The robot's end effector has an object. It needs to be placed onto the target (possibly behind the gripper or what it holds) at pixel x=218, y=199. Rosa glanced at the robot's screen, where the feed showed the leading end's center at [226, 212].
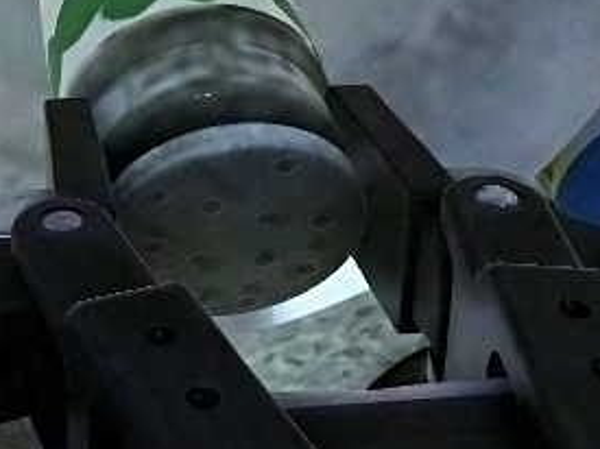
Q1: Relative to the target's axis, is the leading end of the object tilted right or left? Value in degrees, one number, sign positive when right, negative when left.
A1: +2

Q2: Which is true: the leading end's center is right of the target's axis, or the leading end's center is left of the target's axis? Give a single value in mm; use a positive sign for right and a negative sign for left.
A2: +0.6

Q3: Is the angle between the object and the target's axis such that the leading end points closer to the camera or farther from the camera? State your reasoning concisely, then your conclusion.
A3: Leading end at [226, 212]
10 mm back along its center line: [241, 269]
If it were straight, that would be at [242, 262]
The difference has a component of 6.8 px farther from the camera
At about 5.06 px/mm, that's 6.8 / 5.06 = 1.3 mm
Its rear end leans asin(1.3 / 10) = 7° that way, so its leading end points closer to the camera
Final answer: closer

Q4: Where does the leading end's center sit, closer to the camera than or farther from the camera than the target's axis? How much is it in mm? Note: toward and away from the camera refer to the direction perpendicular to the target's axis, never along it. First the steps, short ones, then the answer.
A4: Leading end at [226, 212], target at [218, 199]
Gap along the axis ≈ 5.1 mm
Pushed straight on, it lands at [219, 189]
Its miss has a component of 9.7 px closer to the camera
Scale that way ≈ 4.91 px/mm
Offset = 9.7 / 4.91 = 2.0 mm
Final answer: 2.0 mm closer
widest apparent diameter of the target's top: 272 px
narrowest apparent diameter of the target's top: 198 px
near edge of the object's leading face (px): [199, 126]
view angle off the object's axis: 52 degrees
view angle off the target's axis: 44 degrees
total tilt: 8 degrees
